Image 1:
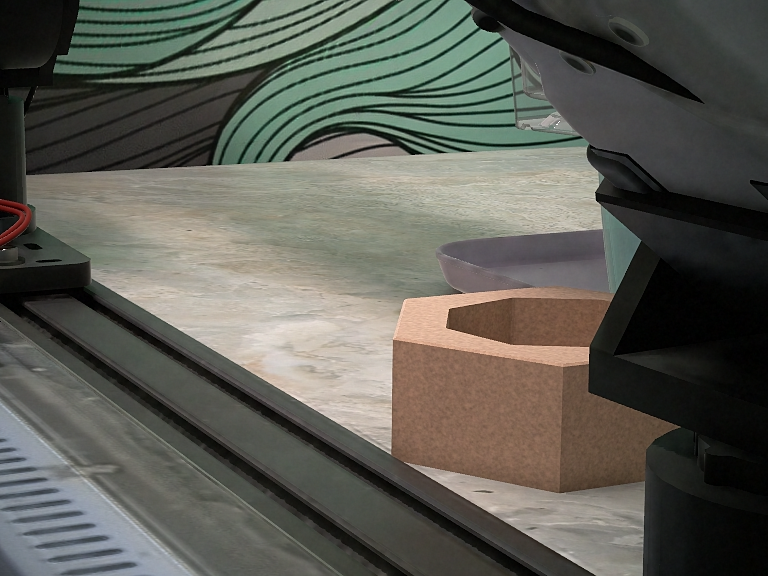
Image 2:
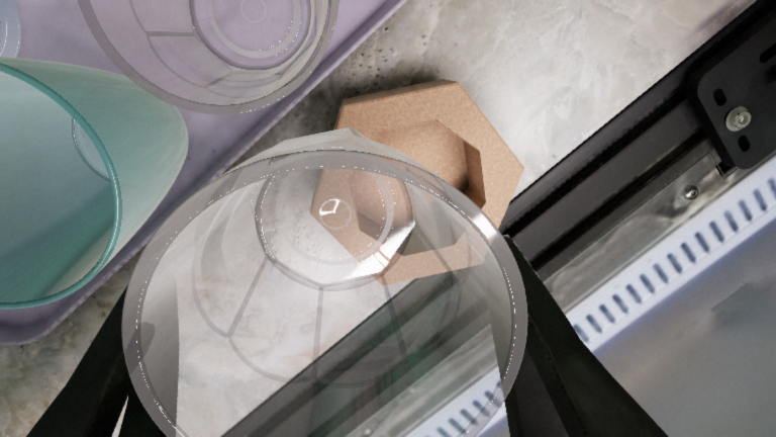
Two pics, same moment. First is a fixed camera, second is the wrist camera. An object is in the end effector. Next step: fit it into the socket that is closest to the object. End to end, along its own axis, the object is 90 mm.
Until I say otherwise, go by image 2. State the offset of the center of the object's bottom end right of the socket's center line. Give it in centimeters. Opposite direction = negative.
-3.78
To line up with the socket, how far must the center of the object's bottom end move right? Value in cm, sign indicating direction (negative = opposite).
3.78
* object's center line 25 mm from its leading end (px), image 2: [335, 234]
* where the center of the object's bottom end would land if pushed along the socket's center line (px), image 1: [606, 296]
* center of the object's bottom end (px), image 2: [335, 210]
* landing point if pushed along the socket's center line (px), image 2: [335, 176]
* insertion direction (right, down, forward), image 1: [-0.01, 0.98, 0.20]
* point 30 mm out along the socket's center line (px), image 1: [562, 224]
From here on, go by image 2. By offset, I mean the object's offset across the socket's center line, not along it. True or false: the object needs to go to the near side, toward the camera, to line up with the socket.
False
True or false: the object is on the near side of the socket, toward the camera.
True
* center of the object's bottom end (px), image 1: [612, 126]
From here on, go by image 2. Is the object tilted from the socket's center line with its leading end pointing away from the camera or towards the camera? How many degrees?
1° towards
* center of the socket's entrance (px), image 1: [559, 321]
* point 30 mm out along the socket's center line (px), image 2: [429, 208]
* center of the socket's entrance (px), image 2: [418, 190]
